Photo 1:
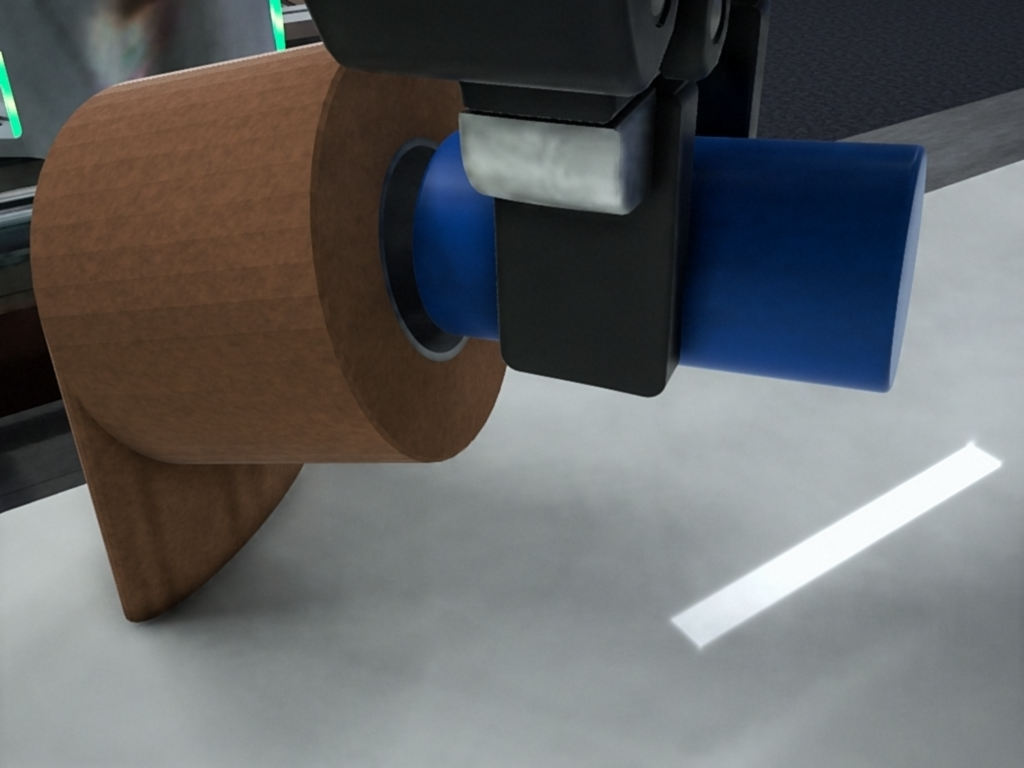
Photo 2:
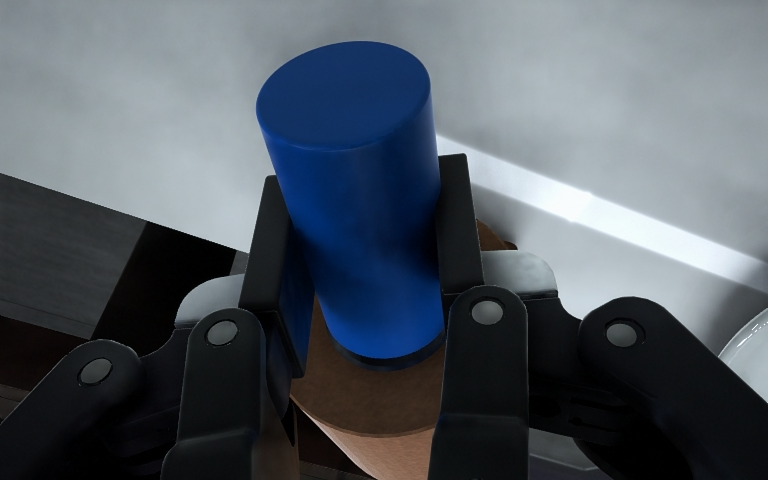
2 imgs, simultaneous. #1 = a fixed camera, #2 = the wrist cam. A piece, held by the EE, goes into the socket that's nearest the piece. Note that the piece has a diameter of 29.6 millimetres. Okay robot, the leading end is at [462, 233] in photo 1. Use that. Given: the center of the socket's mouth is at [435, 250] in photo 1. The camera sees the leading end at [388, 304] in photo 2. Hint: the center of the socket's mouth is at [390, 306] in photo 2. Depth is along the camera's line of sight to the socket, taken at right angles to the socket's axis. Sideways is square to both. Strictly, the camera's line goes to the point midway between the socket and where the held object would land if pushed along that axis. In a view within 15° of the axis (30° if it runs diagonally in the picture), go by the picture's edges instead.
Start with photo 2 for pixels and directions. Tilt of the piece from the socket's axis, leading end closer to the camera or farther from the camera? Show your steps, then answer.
If it were straight, the piece would be seen about 32° from end-on
It's seen about 37° from end-on
Its tail end leans 37 - 32 = 5° farther from the camera, so its leading end points closer to the camera
Final answer: closer
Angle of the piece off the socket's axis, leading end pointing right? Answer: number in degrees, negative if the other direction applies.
-9
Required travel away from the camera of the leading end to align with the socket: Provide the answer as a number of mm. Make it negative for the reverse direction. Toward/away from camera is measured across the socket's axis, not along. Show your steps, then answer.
Photo 2: leading end at [388, 304], socket at [390, 306]
Photo 1: leading end at [462, 233], socket at [435, 250]
Let g be the gap along the axis, d the offset away from photo 2's camera, and s the offset to the right in photo 2
s ≈ -0.4 mm
In photo 2 it looks 0.7 mm out along the axis: 0.52 g + 0.85 d = 0.7
In photo 1 it looks 4.2 mm out along the axis: 0.89 g + 0.31 d - 0.32 s = 4.2
Solving: g = 5.4 mm, d = -2.5 mm
Final answer: 2.5
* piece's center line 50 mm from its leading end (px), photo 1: [818, 264]
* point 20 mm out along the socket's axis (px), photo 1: [562, 237]
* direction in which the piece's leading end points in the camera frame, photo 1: [-0.90, -0.14, 0.41]
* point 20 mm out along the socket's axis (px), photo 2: [368, 263]
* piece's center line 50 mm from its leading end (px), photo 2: [351, 137]
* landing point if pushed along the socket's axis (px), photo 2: [393, 315]
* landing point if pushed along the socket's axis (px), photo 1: [429, 236]
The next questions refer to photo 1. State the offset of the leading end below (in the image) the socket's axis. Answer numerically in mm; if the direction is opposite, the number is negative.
-2.1
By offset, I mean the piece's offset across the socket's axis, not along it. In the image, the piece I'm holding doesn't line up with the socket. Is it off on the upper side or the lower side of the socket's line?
upper
